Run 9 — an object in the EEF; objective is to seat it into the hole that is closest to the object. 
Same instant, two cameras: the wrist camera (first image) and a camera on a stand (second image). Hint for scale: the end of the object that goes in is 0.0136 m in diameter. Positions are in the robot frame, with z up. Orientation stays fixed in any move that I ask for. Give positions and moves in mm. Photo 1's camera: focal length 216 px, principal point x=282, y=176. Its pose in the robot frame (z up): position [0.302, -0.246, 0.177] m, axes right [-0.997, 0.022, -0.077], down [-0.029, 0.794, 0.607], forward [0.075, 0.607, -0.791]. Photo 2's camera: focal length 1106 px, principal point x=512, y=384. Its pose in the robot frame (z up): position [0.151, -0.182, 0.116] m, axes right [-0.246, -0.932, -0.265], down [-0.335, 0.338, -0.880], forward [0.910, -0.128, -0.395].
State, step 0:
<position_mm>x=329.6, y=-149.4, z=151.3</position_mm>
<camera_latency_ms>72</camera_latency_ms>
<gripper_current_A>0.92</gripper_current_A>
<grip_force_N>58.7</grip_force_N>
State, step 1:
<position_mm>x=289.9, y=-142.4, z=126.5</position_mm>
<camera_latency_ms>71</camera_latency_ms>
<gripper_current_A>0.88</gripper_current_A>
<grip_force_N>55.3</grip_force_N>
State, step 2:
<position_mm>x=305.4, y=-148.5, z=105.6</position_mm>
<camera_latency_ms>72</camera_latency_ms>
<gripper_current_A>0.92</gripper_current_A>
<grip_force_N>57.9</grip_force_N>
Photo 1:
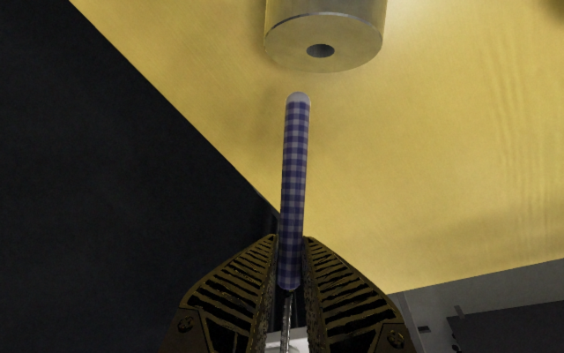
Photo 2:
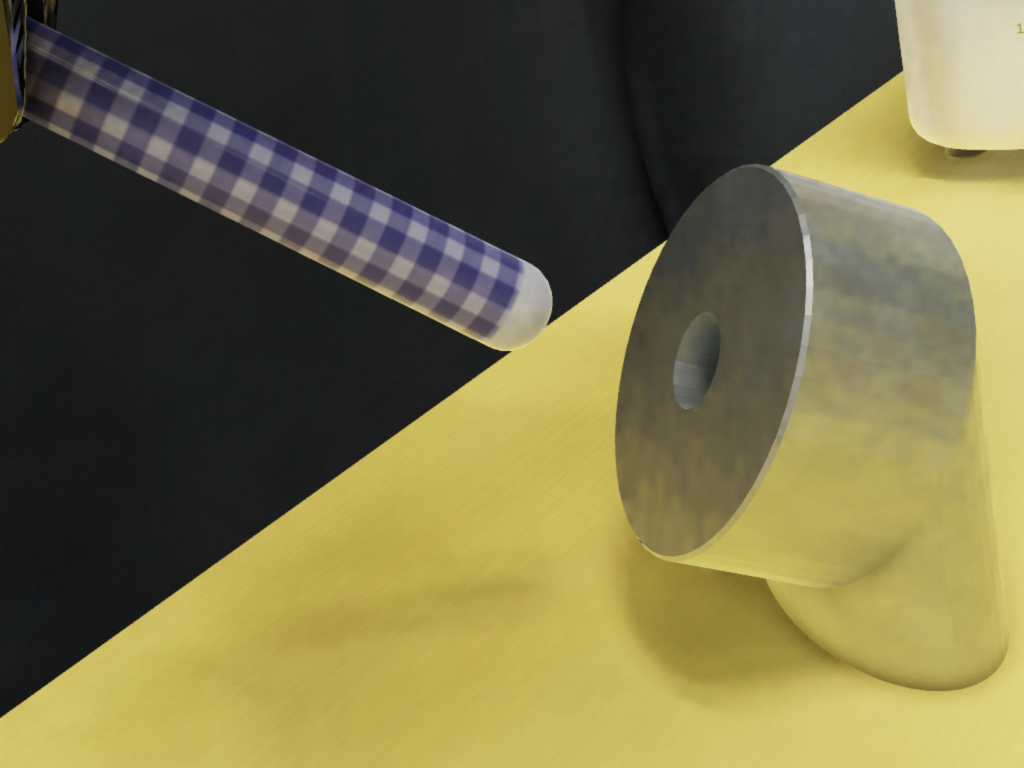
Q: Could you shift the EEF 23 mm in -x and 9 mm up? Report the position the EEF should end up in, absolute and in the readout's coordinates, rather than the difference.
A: x=282.4, y=-148.5, z=114.6
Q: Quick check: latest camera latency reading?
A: 72 ms
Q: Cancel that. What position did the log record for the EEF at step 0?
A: x=329.6, y=-149.4, z=151.3
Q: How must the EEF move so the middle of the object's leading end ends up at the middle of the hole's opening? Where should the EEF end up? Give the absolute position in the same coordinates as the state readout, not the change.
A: x=294.7, y=-166.8, z=96.2
